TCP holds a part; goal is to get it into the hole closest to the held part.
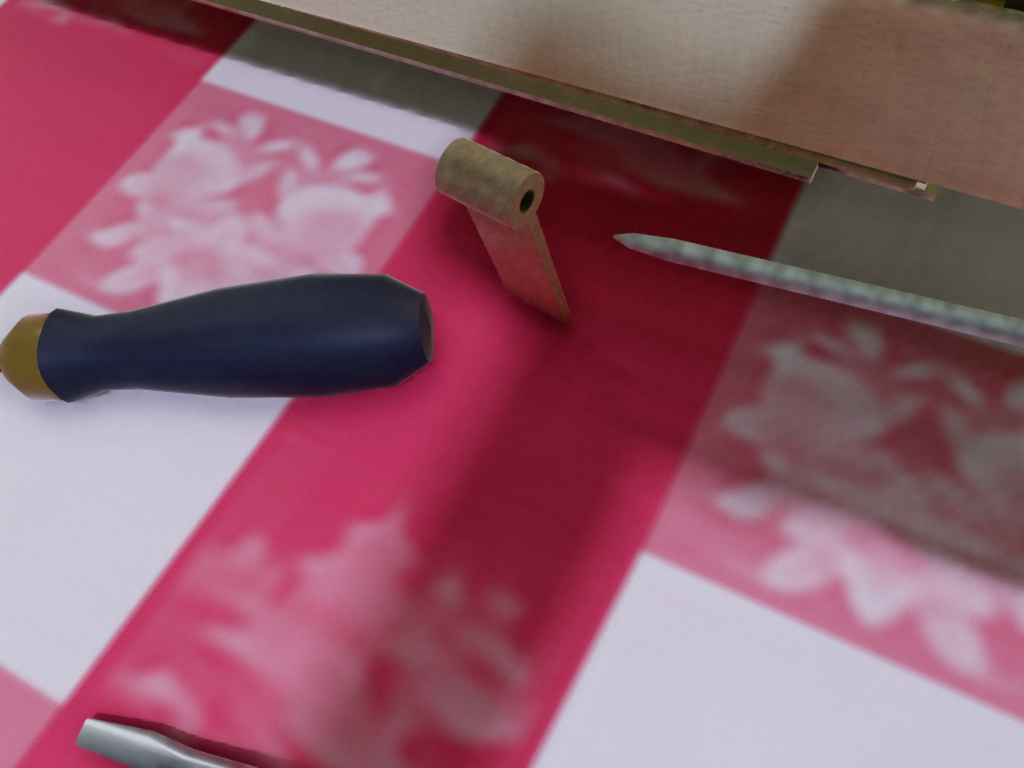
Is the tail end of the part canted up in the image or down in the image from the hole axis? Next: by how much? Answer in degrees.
11° up
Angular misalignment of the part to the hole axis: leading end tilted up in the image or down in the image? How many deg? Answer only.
11° down
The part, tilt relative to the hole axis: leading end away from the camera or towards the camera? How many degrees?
1° towards
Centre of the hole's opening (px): [526, 201]
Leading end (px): [613, 236]
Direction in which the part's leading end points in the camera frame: [-0.88, -0.28, 0.39]
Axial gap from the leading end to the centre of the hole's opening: 21.5 mm
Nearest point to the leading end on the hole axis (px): [613, 242]
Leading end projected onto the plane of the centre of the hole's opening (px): [527, 194]
